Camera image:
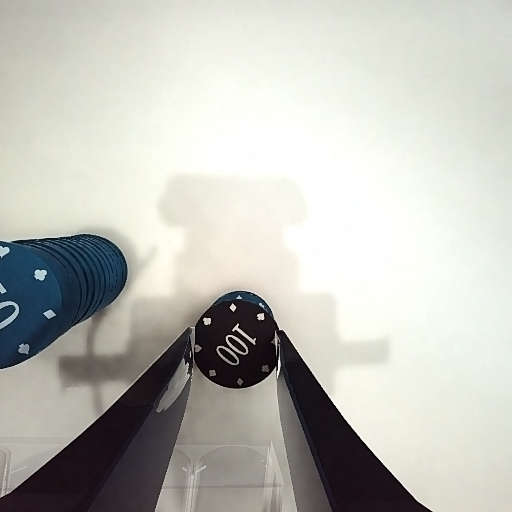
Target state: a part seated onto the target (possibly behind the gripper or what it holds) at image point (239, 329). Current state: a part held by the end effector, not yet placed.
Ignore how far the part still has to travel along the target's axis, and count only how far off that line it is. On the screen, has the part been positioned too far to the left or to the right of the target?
It has been positioned too far to the left.
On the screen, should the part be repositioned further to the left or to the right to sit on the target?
It should be repositioned further to the right.
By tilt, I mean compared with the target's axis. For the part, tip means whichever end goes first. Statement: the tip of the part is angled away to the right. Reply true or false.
true
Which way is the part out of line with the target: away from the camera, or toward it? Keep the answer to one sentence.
It is out of line toward the camera.
